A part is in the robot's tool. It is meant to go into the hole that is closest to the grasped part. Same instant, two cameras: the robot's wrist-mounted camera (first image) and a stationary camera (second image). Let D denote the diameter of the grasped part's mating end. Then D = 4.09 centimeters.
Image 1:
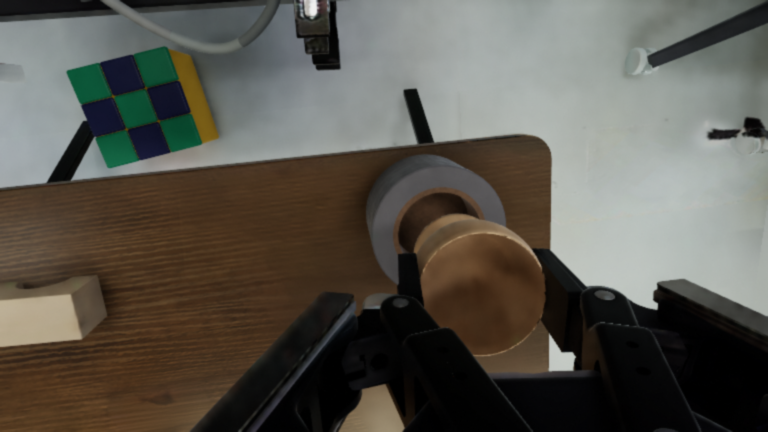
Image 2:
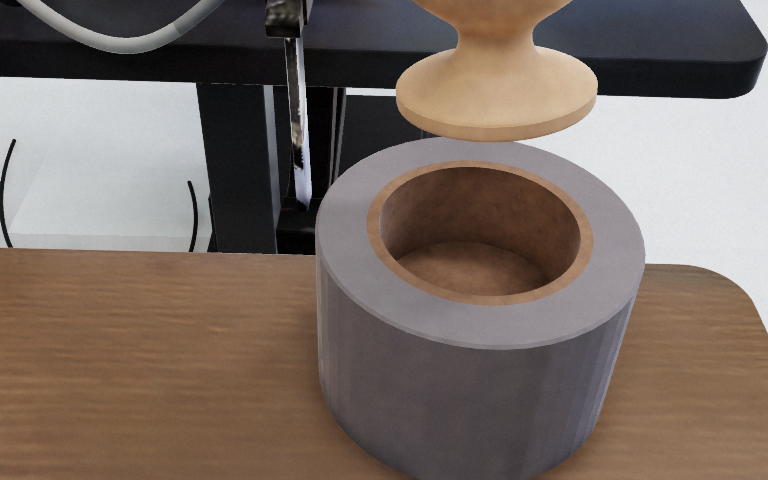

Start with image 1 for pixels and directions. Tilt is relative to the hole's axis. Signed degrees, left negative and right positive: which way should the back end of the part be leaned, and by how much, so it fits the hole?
+7°
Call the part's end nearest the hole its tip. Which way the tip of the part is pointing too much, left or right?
It points too much to the right.
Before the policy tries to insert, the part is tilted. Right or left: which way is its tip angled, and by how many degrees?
Right, 7 degrees
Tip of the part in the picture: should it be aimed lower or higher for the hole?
higher
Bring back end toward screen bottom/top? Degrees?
Toward screen bottom, 7°
